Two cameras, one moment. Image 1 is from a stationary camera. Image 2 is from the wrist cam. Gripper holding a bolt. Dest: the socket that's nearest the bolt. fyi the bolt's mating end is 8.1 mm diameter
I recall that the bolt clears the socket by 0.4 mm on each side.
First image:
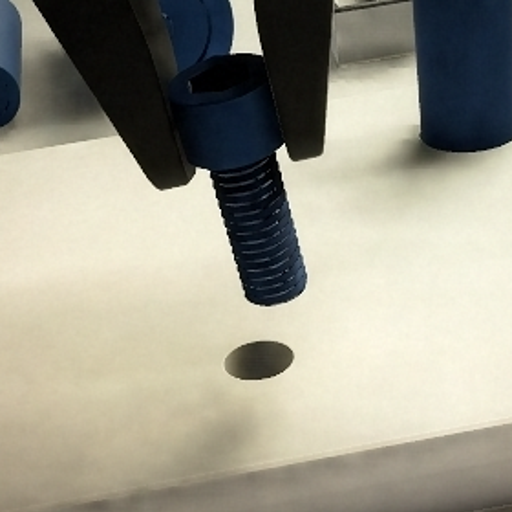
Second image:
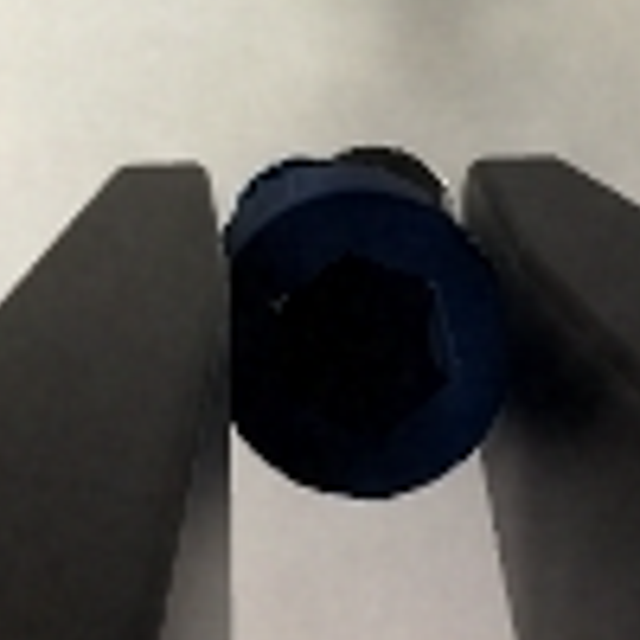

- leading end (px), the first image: x=276, y=289
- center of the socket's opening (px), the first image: x=258, y=359
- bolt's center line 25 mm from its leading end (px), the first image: x=227, y=106
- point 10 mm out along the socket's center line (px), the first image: x=247, y=293
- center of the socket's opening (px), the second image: x=376, y=225
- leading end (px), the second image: x=305, y=232
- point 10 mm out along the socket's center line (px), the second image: x=378, y=266
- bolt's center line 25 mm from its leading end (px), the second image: x=353, y=327
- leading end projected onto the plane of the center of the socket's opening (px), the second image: x=308, y=189
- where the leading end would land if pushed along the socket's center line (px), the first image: x=287, y=364
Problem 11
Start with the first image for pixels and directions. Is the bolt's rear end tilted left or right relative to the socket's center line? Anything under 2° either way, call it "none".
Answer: left
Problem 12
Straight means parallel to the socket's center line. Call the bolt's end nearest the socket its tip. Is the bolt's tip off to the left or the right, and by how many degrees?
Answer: The right, 6°
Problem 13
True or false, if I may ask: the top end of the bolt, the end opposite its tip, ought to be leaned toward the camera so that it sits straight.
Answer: False
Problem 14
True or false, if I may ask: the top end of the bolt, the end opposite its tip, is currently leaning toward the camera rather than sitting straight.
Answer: True
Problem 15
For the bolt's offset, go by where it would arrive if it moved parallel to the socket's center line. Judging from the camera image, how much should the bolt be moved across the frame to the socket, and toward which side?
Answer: 3.7 mm toward the left
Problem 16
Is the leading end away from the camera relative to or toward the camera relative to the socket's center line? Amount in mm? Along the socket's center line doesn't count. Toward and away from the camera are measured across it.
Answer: toward, 2.3 mm
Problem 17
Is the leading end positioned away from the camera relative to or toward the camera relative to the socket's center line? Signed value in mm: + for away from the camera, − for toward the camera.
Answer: -2.3
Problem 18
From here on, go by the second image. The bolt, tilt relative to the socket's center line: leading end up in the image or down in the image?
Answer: down
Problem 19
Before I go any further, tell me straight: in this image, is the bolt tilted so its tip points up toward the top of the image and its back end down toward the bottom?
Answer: No
